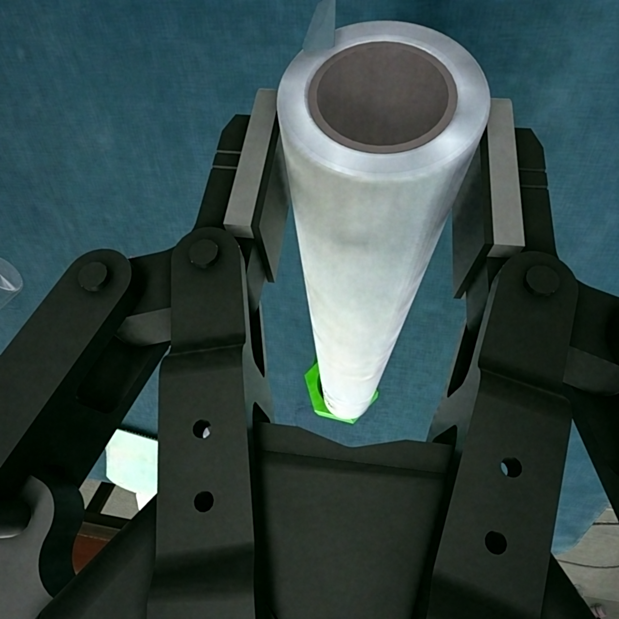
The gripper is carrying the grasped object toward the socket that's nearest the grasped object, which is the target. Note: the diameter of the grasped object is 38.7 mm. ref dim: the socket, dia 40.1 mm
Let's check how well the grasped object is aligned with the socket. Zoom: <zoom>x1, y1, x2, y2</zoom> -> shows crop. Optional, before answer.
<zoom>270, 340, 390, 460</zoom>
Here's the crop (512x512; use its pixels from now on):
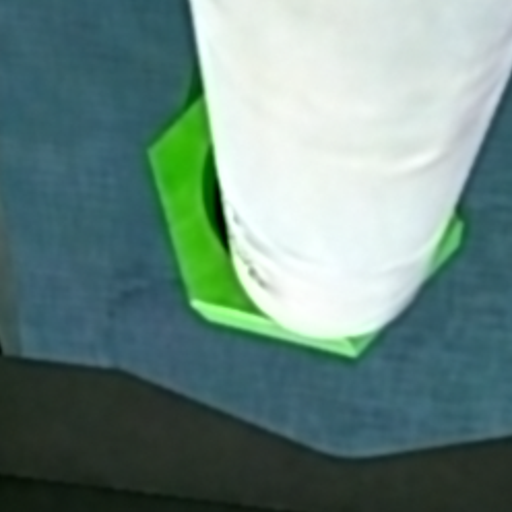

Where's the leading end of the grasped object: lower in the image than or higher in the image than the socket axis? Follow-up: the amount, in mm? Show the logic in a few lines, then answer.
Leading end at (330, 236), socket at (302, 184)
Gap along the axis ≈ 3.8 mm
Pushed straight in, it lands at (331, 239)
Its miss has a component of 55.4 px toward the bottom of the picture
Scale that way ≈ 5.12 px/mm
Offset = 55.4 / 5.12 = 10.8 mm
Answer: 10.8 mm lower

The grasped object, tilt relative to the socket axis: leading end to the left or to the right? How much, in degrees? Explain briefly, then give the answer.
Leading end at (330, 236)
50 mm back along its center line: (337, 183)
If it were straight, that would be at (318, 197)
The difference has a component of 19.1 px to the right
At about 5.94 px/mm, that's 19.1 / 5.94 = 3.2 mm
Its back end leans asin(3.2 / 50) = 4° that way, so its leading end points to the left
Answer: 4° left

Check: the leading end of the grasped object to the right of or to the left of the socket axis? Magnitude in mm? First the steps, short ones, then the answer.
Leading end at (330, 236), socket at (302, 184)
Gap along the axis ≈ 3.8 mm
Pushed straight in, it lands at (331, 239)
Its miss has a component of 27.9 px to the right
Scale that way ≈ 5.09 px/mm
Offset = 27.9 / 5.09 = 5.5 mm
Answer: 5.5 mm right

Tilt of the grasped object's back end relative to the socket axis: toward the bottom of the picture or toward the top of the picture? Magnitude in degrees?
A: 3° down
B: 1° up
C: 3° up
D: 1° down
C

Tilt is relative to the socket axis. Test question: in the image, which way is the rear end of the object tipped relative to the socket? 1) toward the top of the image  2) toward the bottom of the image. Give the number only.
1
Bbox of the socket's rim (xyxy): [201, 84, 404, 287]
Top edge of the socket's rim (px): (300, 84)
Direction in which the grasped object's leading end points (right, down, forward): [0.06, 0.36, 0.93]
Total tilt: 5°
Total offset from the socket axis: 12.1 mm
